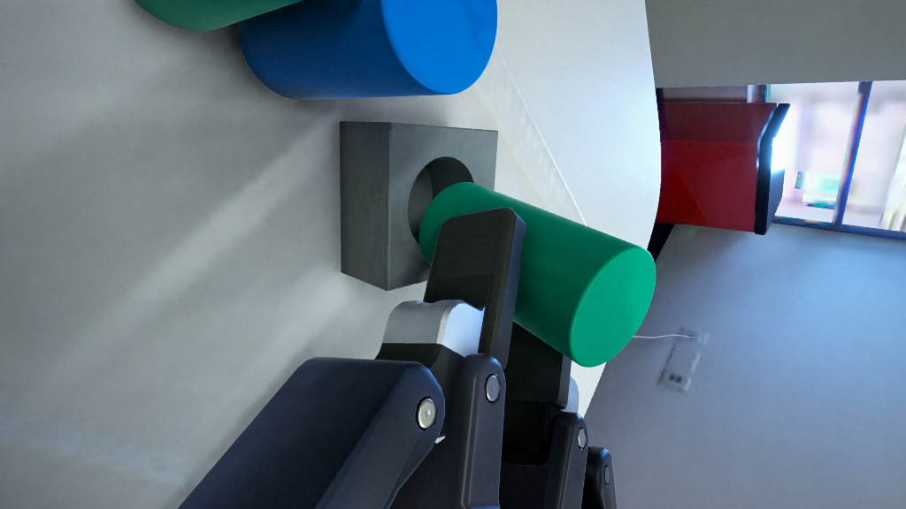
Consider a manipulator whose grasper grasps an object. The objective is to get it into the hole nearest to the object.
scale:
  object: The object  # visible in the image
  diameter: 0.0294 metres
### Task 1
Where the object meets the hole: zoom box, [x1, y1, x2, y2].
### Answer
[380, 30, 730, 380]
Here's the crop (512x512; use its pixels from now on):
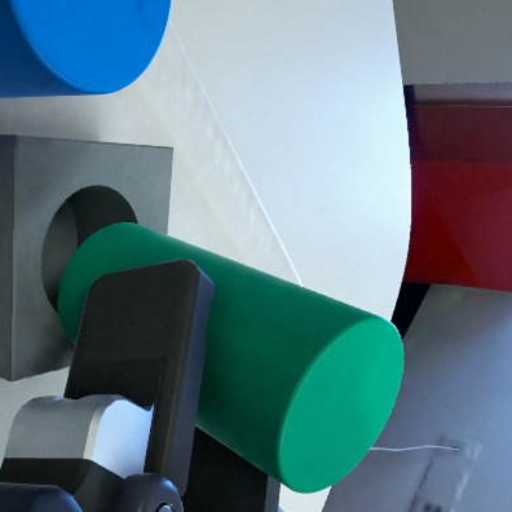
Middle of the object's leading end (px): [114, 289]
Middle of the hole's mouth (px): [94, 257]
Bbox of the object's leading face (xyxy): [56, 222, 166, 352]
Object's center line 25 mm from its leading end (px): [193, 329]
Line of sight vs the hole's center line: 46°
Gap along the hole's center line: 6.0 mm
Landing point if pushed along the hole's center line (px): [94, 284]
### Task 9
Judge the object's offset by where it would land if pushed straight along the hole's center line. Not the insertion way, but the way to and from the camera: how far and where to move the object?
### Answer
1.8 mm closer to the camera
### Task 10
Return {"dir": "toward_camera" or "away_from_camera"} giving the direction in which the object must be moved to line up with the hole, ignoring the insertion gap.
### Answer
{"dir": "toward_camera"}
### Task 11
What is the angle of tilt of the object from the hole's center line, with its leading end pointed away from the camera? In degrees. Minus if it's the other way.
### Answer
8
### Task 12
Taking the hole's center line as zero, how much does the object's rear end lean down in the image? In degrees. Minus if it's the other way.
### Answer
10
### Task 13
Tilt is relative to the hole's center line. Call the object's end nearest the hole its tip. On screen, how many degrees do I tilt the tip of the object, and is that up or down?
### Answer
10°, down
